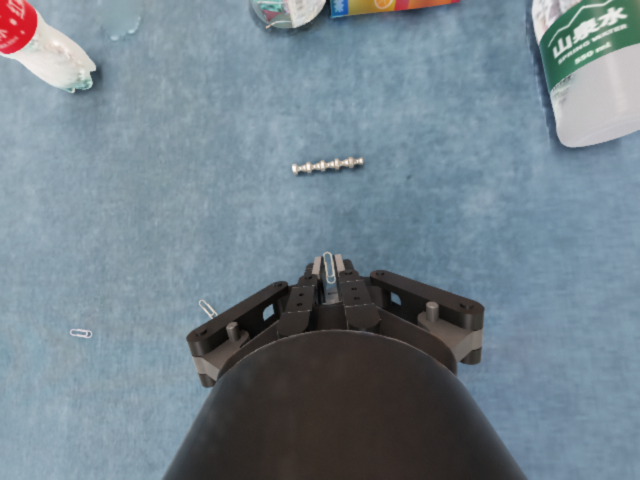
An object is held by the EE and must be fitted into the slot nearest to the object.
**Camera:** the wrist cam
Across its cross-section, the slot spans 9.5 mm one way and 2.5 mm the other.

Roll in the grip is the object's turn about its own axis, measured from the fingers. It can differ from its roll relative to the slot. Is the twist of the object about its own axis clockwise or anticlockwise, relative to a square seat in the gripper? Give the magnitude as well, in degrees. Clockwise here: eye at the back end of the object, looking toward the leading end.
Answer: Can't tell exactly from this view: somewhere between 19° clockwise and 23° anticlockwise. A closer look or another angle would help.
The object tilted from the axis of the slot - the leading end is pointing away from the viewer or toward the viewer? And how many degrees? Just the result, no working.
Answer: toward, 4°
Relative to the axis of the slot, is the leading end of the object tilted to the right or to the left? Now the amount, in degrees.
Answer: left, 2°
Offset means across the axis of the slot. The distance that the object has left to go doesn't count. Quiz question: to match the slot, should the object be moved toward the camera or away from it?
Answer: Toward it
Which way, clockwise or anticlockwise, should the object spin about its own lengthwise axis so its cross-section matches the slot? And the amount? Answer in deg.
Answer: Unclear from this view: somewhere between 11° clockwise and 31° anticlockwise. A closer look or another angle would help.
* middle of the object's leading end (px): (331, 283)
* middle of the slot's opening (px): (333, 293)
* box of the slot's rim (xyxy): [327, 291, 338, 294]
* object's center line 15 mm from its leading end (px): (329, 267)
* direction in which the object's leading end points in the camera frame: [0.13, 0.95, 0.28]
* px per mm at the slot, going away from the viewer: 0.7
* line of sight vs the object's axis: 62°
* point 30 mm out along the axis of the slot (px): (327, 261)
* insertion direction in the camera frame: [0.17, 0.92, 0.34]
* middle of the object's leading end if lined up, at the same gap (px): (331, 284)
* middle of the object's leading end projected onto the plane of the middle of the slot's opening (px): (333, 291)
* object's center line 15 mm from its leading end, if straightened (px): (328, 267)
